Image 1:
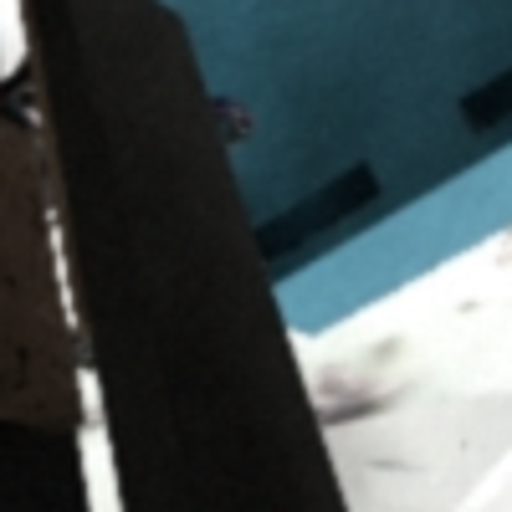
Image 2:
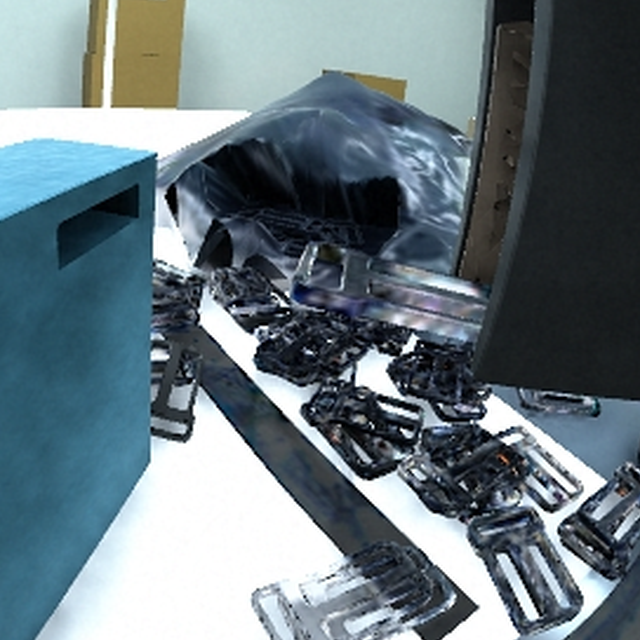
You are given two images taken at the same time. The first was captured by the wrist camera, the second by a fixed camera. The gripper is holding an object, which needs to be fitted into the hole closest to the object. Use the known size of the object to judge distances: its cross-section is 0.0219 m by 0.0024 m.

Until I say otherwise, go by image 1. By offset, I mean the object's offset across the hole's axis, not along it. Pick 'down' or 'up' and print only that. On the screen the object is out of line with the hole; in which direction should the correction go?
down
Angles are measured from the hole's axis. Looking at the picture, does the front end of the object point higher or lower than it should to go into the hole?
lower
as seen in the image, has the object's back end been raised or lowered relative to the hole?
it's been raised.
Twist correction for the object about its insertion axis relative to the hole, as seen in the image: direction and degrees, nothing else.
counterclockwise 4°
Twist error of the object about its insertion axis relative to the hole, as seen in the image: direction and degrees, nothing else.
clockwise 4°
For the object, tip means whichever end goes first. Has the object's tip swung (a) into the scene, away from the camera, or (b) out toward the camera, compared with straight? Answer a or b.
b
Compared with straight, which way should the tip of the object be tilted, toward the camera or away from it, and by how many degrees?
Away from the camera, 4°
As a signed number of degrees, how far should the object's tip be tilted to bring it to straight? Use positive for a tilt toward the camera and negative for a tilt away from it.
-4°
